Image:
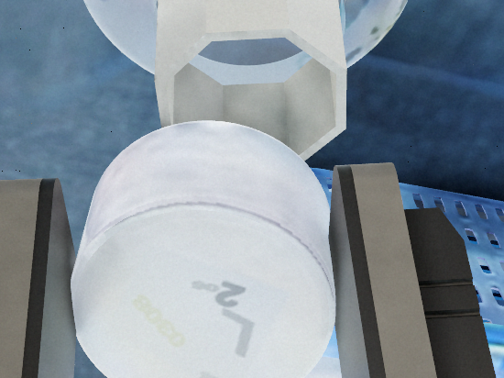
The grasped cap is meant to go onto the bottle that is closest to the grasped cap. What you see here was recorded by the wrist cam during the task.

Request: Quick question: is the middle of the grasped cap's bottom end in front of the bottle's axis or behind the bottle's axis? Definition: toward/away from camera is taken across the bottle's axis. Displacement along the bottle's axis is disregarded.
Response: behind
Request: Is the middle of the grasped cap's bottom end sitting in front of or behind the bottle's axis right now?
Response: behind
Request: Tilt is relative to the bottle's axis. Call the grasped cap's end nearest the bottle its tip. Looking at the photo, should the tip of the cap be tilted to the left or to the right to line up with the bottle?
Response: To the left.
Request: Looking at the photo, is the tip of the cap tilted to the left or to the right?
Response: To the right.
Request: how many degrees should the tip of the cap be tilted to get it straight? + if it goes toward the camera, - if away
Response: +14°
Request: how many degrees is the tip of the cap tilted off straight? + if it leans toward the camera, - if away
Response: -14°
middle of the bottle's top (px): [251, 106]
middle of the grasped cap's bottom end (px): [211, 222]
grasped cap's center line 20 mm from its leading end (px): [202, 311]
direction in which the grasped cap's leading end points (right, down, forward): [0.01, -0.56, 0.83]
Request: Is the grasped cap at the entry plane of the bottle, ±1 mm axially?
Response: no
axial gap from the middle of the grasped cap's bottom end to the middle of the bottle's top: 10.1 mm
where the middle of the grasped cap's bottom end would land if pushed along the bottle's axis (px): [211, 170]
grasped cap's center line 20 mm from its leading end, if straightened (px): [212, 338]
